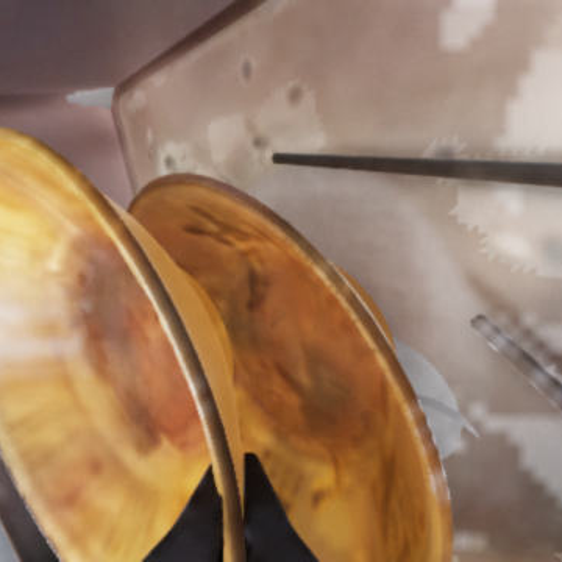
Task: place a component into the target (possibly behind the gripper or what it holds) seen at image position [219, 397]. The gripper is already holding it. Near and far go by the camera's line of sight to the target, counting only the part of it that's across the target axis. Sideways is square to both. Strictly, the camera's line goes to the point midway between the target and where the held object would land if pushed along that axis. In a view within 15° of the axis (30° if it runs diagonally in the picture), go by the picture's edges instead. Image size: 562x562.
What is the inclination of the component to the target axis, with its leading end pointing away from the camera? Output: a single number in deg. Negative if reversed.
13.5
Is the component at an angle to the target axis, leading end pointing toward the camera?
No
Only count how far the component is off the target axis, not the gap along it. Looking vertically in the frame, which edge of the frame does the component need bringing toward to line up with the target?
The bottom edge
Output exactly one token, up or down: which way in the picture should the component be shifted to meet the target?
down
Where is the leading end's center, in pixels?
(169, 342)
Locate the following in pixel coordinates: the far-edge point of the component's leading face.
(133, 367)
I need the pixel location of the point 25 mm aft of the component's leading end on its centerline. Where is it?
(122, 364)
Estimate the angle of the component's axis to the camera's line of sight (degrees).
55.3°
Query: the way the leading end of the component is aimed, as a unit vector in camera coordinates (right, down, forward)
[0.63, -0.24, 0.74]
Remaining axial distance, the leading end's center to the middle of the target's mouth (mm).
11 mm
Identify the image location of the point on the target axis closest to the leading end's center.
(199, 410)
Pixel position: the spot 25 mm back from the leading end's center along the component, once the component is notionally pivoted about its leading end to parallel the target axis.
(117, 367)
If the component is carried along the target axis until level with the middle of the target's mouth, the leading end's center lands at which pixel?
(189, 331)
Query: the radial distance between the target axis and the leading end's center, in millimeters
34 mm
